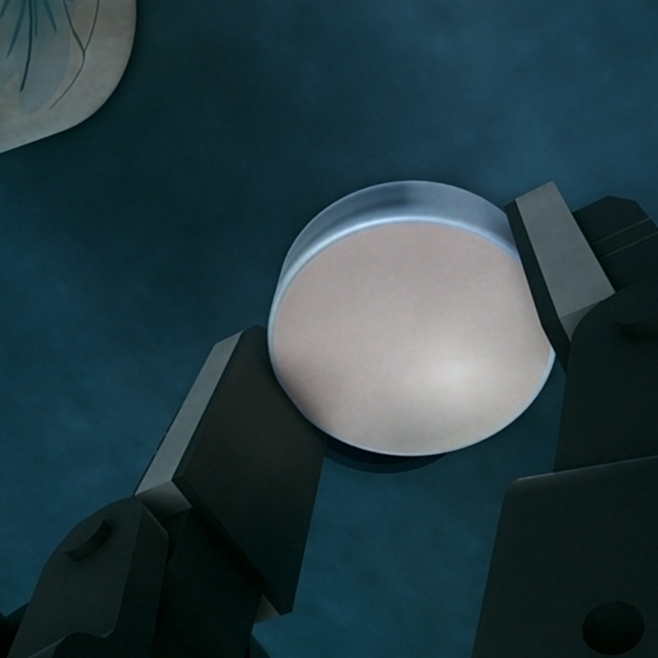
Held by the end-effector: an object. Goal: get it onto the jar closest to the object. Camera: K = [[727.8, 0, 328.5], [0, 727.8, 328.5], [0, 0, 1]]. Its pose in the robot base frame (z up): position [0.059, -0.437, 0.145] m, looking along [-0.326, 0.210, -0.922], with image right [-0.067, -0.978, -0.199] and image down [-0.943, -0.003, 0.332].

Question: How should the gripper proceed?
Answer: Swing the object's rear end 10° left and 10° closer to the camera, pivoting on its leading end. Move the object 17.2 mm farther from the camera. Then guide it straight on.
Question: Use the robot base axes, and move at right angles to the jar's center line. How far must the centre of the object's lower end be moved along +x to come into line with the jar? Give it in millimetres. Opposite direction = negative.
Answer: -15.9
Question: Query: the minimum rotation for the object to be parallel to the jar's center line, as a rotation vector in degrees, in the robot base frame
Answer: [-6, 13, 0]
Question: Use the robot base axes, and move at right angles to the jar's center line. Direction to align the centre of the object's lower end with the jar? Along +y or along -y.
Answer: +y
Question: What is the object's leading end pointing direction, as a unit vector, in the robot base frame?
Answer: [0.22, 0.11, -0.97]
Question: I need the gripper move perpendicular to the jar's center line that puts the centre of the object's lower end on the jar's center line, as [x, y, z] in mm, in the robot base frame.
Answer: [-15.9, 6.8, 0.0]
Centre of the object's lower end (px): (408, 305)
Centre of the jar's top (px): (375, 381)
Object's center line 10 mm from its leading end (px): (409, 341)
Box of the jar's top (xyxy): [274, 280, 482, 474]
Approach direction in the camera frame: [0.20, -0.33, 0.92]
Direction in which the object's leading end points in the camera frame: [0.07, -0.53, 0.84]
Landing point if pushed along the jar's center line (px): (412, 292)
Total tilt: 14°
